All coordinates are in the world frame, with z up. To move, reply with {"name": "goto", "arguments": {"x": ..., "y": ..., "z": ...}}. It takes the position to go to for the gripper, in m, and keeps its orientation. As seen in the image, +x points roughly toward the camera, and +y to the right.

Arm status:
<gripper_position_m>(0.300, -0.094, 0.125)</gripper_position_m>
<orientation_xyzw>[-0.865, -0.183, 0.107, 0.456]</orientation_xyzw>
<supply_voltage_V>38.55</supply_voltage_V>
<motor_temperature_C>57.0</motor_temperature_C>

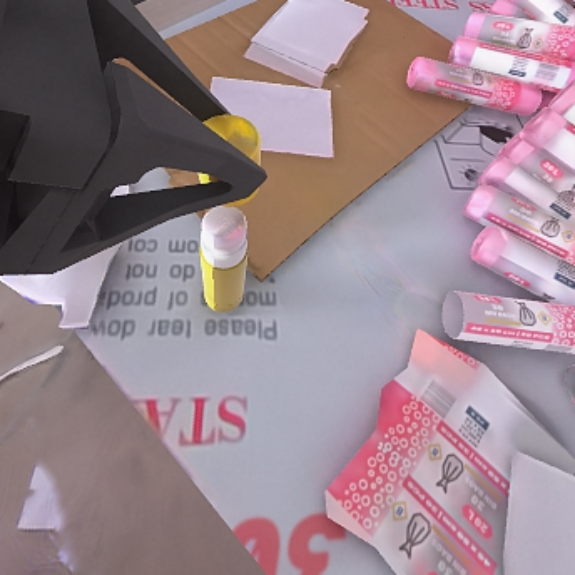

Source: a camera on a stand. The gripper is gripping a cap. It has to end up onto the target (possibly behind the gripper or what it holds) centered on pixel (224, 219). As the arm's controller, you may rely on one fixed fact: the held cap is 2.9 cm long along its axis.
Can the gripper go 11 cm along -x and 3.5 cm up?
{"name": "goto", "arguments": {"x": 0.190, "y": -0.094, "z": 0.160}}

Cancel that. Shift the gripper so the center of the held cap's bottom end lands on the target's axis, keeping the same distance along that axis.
{"name": "goto", "arguments": {"x": 0.311, "y": -0.095, "z": 0.125}}
